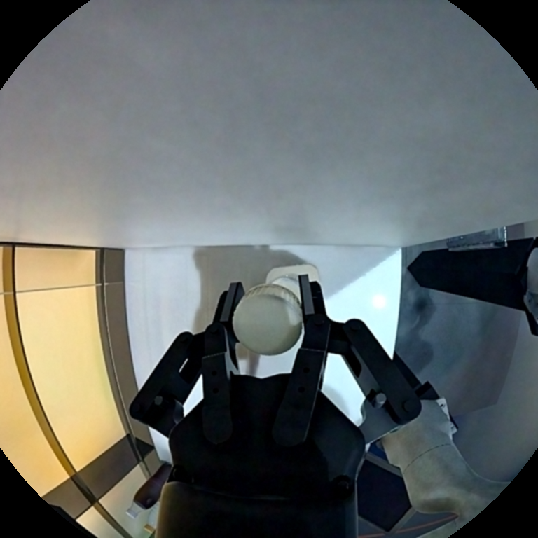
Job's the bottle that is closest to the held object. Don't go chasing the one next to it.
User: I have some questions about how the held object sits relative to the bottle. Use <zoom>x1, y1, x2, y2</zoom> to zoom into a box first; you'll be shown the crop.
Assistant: <zoom>230, 260, 340, 370</zoom>
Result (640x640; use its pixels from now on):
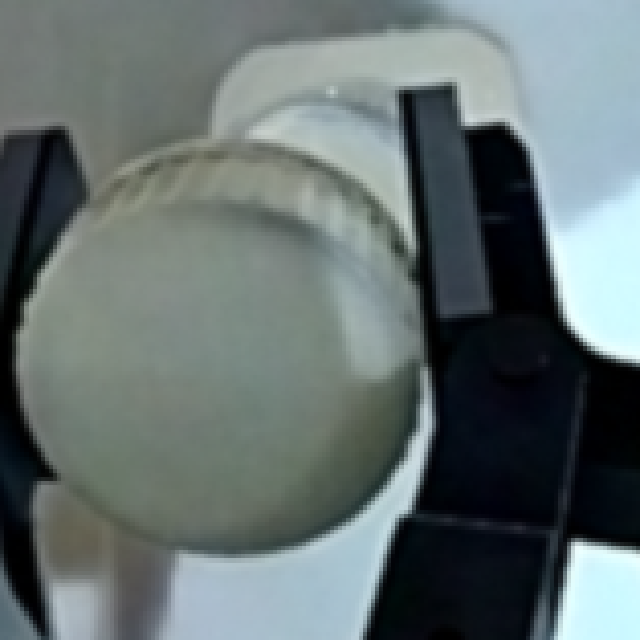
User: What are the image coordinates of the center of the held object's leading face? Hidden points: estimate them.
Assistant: [237, 316]
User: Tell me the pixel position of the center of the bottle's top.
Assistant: [313, 249]
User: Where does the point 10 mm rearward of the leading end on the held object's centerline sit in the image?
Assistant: [226, 354]
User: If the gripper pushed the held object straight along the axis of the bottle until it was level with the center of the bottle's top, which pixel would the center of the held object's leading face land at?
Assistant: [287, 264]
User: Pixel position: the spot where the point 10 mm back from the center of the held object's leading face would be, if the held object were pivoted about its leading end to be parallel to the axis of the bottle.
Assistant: [217, 337]
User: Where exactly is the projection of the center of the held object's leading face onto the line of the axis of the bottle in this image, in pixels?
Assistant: [269, 299]
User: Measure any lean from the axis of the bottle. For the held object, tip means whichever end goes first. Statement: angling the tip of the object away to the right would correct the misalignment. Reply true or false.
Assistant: true
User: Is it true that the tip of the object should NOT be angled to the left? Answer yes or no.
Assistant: yes
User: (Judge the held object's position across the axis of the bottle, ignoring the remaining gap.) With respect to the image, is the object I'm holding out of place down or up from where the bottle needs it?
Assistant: down
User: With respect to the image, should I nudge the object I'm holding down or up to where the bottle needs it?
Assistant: up
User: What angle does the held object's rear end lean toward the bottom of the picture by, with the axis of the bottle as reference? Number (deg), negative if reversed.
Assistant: +10
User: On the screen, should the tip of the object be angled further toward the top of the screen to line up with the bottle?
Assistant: No
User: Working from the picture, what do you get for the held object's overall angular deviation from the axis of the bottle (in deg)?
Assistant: 11
